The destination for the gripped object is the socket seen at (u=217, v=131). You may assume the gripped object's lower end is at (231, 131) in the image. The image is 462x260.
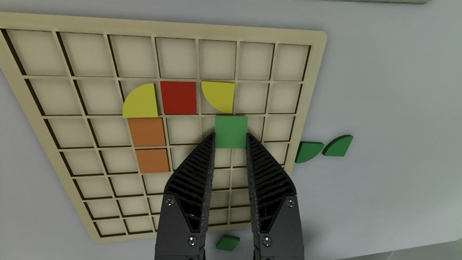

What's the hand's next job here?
Tilt the gripped object's tail end 4.0 deg to the right and 17.7 deg further from the camera, pivoting on its leading end. Move the gripped object 11.6 mm to the left and 2.9 mm further from the camera. Then push it straight in.

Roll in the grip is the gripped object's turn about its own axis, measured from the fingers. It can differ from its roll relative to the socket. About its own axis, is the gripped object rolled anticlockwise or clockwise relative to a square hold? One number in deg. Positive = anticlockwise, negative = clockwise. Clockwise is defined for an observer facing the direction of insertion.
-0.2

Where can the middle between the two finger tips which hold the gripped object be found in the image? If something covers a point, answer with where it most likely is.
(230, 134)

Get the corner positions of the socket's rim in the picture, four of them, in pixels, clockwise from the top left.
(201, 116), (233, 116), (231, 143), (202, 144)

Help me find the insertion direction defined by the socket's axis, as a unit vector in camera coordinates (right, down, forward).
[-0.13, -0.41, 0.90]

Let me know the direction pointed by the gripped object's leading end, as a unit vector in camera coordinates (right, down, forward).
[0.00, -0.14, 0.99]

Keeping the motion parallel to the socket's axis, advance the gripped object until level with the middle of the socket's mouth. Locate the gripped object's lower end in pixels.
(229, 125)
